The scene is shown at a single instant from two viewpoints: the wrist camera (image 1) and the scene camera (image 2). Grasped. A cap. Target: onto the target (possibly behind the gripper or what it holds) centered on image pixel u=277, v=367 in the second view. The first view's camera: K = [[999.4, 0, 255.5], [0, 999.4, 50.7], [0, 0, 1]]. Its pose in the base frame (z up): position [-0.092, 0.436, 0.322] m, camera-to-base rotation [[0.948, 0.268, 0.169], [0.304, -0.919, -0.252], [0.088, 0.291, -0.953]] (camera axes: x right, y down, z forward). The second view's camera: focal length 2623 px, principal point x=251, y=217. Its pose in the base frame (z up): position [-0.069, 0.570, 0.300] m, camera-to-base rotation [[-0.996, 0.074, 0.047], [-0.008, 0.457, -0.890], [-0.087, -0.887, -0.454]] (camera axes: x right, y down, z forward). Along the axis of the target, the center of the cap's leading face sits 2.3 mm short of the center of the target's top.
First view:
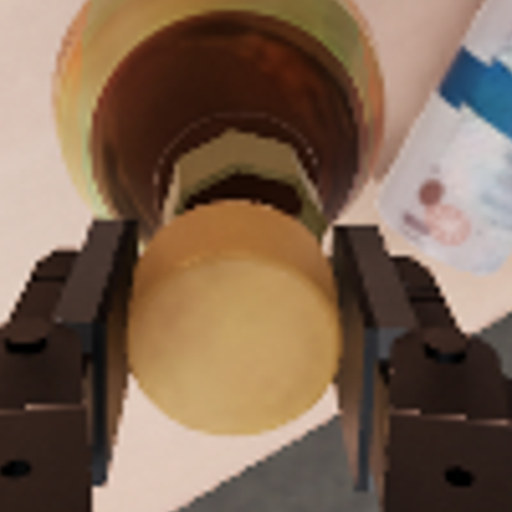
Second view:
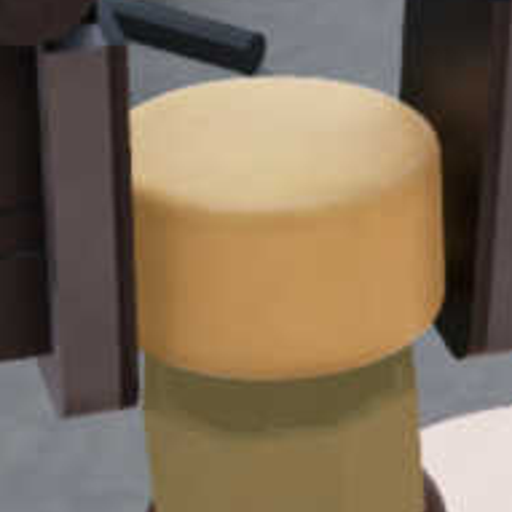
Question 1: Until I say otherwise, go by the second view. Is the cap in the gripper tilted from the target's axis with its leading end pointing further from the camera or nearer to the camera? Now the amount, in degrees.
1° nearer
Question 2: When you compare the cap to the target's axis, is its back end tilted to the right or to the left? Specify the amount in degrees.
4° right
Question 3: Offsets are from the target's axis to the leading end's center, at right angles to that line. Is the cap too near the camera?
No
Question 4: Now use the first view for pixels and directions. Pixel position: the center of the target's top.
x=246, y=237
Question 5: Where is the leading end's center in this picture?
x=233, y=289
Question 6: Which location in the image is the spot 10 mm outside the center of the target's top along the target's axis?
x=252, y=270
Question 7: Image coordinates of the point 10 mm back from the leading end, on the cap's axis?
x=233, y=325
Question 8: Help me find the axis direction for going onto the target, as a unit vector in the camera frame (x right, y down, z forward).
[-0.09, -0.29, 0.95]
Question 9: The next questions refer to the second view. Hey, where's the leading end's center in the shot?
x=273, y=302
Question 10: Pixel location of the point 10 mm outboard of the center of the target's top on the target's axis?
x=267, y=267
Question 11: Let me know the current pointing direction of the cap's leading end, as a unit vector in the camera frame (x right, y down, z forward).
[0.03, 0.90, 0.43]
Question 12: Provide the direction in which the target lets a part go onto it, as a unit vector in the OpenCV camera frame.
[0.09, 0.89, 0.45]
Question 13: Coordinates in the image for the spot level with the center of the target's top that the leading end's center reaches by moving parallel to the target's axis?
x=275, y=323
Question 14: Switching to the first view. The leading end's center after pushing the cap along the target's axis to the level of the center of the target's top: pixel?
x=232, y=281
